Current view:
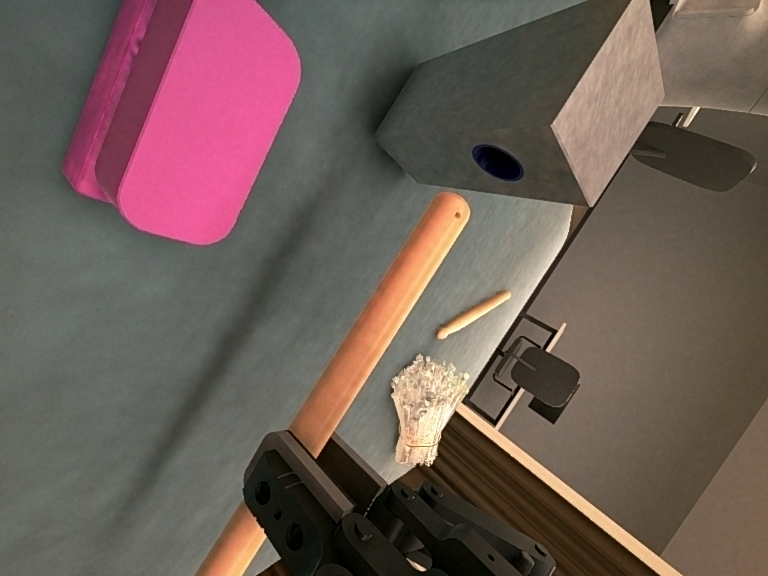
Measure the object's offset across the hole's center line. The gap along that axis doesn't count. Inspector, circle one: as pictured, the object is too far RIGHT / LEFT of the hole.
Left
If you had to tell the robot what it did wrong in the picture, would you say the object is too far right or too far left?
I'd say it's too far left.
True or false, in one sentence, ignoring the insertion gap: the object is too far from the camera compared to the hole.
False, it is not too far from the camera.
